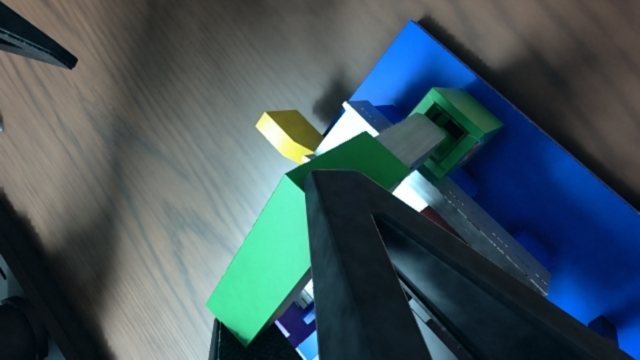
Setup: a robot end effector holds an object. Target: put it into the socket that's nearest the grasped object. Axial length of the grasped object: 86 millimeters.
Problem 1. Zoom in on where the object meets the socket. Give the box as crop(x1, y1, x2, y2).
crop(360, 70, 480, 190)
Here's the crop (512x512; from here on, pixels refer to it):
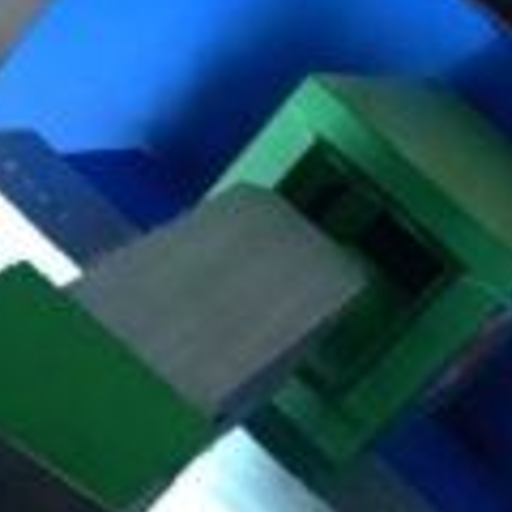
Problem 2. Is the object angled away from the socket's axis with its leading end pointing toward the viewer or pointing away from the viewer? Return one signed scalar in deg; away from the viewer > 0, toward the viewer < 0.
-7
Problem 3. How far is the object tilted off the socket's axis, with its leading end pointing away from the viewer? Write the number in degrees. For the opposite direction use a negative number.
-7
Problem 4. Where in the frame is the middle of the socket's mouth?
(326, 273)
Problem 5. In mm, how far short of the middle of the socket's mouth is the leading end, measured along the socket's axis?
2 mm
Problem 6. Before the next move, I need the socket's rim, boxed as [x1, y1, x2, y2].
[200, 141, 460, 402]
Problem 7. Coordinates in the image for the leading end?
(282, 272)
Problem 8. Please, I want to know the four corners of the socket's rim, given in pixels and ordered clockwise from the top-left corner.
(320, 141), (460, 267), (331, 402), (200, 279)
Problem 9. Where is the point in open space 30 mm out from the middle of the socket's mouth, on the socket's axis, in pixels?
(219, 305)
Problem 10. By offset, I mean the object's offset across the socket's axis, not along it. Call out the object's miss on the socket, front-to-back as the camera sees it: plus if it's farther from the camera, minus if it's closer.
+3 mm
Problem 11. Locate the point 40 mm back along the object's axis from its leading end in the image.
(84, 412)
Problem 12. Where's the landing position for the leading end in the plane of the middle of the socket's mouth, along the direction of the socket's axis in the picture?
(287, 271)
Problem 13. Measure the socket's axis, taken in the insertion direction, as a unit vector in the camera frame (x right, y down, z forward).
[0.49, -0.17, 0.86]
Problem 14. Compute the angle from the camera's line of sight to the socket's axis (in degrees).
16°
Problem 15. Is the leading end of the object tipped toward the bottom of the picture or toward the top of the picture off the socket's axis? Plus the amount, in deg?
Up, 8°
